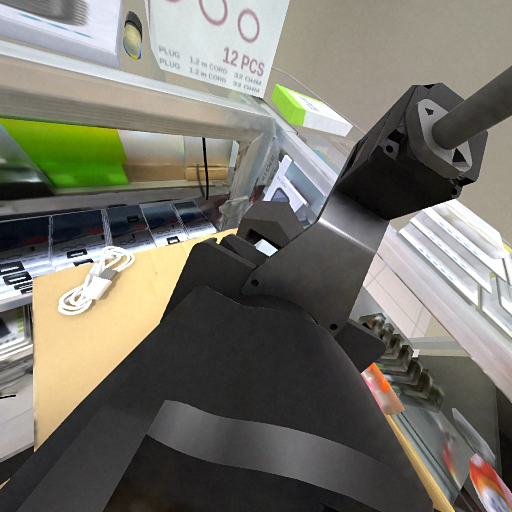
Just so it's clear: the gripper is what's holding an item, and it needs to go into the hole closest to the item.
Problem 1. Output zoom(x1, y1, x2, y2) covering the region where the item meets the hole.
zoom(210, 210, 340, 340)
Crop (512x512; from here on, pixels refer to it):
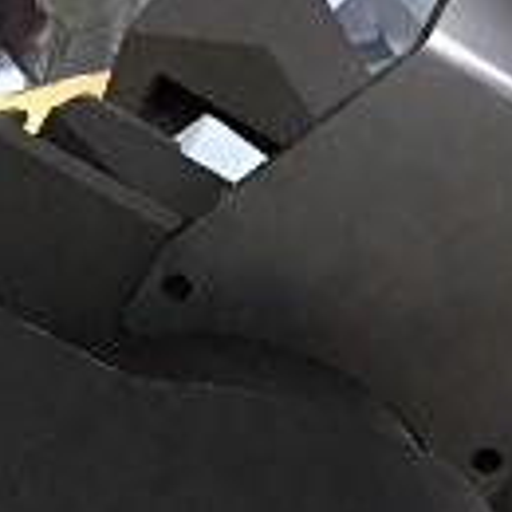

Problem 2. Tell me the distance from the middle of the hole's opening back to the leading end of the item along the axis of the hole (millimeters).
4.6 mm

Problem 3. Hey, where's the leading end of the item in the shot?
[246, 162]

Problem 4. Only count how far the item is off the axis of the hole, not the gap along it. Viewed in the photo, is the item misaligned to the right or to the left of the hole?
Right

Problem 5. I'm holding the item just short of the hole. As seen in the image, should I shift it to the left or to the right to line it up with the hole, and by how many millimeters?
To the left, 14.9 mm

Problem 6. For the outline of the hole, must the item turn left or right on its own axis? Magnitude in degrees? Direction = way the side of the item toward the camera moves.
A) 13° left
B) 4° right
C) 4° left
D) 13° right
A

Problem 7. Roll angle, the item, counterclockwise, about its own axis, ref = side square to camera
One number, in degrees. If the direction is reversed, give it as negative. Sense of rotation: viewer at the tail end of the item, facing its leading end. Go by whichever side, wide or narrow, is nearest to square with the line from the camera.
-21

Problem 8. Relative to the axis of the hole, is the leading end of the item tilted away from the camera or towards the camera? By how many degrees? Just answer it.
towards, 10°

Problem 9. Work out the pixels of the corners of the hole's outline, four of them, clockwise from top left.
[155, 69], [295, 153], [255, 198], [131, 124]

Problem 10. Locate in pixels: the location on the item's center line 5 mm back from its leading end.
[240, 174]

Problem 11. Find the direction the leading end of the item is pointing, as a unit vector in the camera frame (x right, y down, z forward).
[0.42, -0.79, 0.45]

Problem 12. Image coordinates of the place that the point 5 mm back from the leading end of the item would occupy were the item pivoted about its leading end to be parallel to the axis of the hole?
[241, 173]

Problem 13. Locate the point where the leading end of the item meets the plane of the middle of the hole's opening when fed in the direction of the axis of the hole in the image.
[250, 153]
